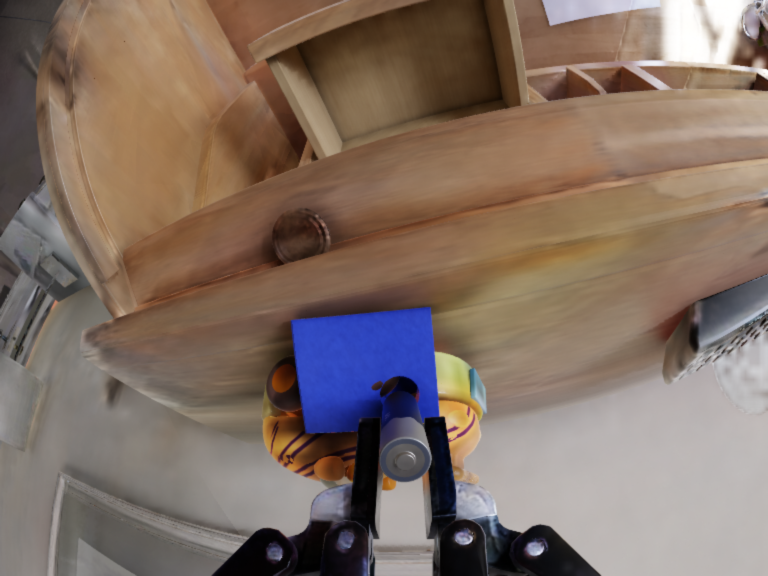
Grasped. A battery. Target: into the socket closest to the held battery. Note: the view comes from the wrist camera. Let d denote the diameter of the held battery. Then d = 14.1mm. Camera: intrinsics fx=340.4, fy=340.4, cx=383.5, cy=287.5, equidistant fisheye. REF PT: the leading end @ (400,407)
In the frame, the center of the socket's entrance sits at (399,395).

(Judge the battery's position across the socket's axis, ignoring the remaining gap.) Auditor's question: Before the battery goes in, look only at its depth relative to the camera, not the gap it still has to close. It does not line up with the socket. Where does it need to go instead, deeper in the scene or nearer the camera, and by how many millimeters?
Nearer the camera, 5 mm
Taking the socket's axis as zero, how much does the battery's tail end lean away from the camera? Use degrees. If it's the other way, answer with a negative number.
-1
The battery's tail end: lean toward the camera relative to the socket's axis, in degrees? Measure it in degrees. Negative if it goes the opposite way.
1
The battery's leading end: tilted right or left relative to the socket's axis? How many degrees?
0°
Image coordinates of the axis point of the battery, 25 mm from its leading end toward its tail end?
(402,429)
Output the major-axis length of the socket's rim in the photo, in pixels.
40
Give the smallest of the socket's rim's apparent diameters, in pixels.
37
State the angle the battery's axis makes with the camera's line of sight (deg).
17
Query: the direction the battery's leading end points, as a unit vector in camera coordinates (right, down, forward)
[0.02, 0.05, 1.00]
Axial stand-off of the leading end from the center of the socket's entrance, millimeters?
2 mm
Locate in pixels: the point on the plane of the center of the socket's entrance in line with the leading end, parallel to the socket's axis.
(400,405)
